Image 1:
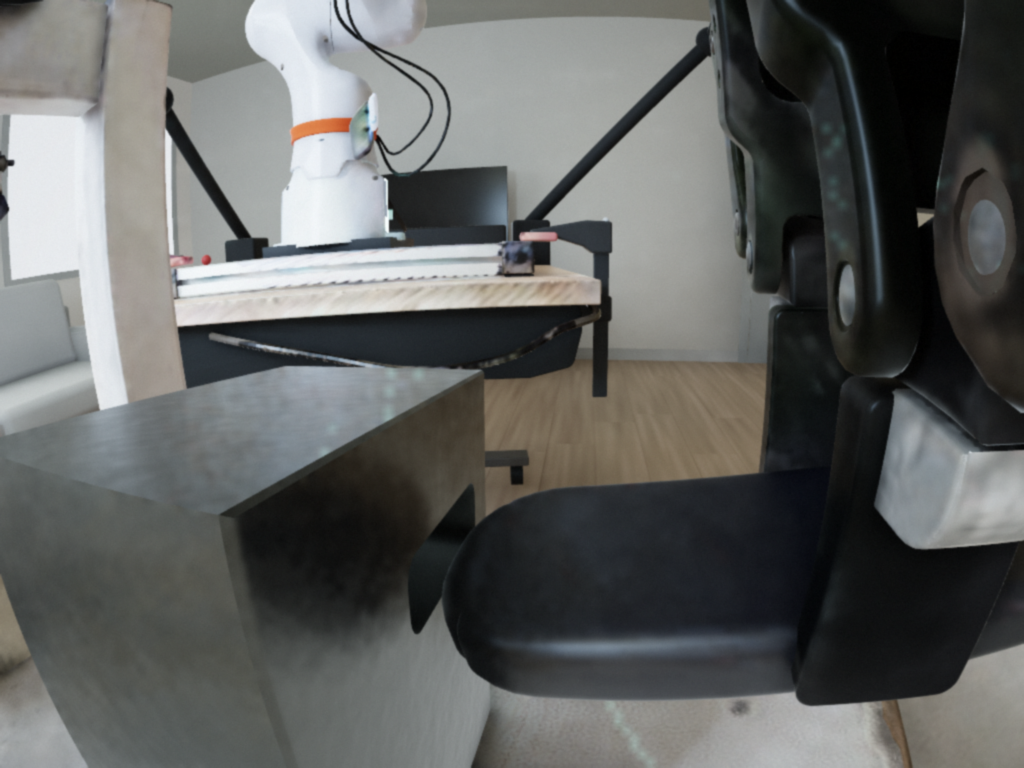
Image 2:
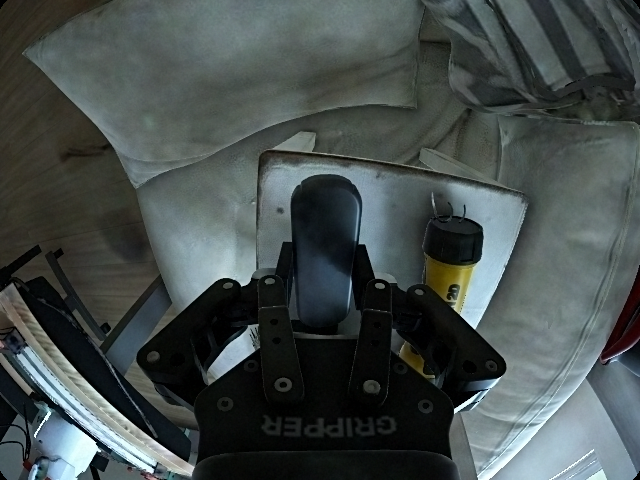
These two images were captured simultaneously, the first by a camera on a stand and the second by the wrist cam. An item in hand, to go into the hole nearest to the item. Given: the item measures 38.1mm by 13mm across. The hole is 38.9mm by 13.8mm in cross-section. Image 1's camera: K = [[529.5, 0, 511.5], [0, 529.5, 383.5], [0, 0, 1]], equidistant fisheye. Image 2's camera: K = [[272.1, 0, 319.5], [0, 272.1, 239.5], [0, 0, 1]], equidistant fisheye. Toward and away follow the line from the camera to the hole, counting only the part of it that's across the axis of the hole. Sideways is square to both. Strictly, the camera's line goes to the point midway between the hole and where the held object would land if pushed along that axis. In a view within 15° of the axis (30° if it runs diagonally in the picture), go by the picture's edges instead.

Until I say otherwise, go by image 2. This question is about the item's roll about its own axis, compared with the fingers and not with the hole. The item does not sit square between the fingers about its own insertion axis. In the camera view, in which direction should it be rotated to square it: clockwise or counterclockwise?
Clockwise
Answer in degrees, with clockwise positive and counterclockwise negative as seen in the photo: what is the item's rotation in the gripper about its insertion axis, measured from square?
-7°
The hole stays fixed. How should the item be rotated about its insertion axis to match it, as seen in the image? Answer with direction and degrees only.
clockwise 14 degrees
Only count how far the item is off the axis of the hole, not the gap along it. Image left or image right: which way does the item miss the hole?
Image right
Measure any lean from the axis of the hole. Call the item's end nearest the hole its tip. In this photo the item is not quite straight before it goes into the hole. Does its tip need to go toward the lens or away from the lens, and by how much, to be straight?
Toward the lens, 9°
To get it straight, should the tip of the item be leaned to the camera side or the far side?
Lean it 9° to the camera side.
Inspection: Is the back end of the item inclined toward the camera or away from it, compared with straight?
The back end is inclined 9° toward the camera.
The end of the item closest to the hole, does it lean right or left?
It leans left.
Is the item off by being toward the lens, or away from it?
Toward the lens, 1 mm.
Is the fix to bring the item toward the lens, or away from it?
Away from the lens, 1 mm.
